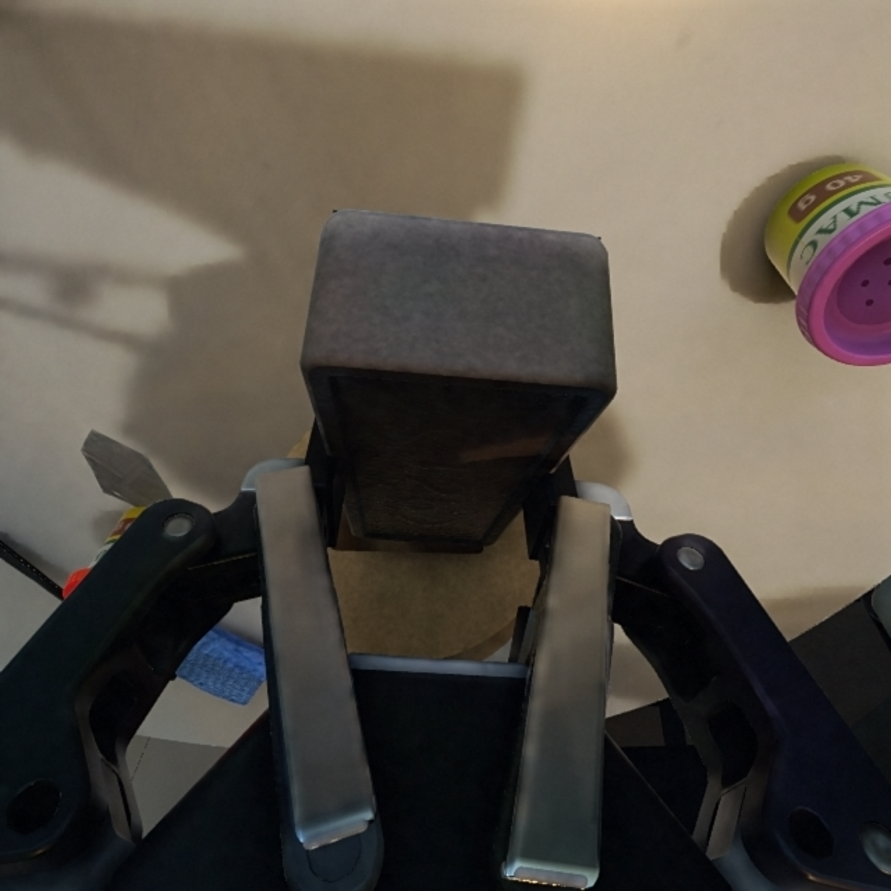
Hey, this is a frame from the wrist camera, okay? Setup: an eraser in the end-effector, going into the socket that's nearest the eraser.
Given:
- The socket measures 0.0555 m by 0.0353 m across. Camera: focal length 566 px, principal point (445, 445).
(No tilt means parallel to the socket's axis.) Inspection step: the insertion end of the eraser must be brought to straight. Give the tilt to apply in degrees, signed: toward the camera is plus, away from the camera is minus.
9°

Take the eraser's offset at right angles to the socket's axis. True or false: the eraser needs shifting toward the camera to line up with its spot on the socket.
False

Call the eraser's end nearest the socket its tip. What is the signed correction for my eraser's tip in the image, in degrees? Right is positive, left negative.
6°

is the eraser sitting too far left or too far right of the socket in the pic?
too far right

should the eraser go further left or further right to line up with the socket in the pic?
further left
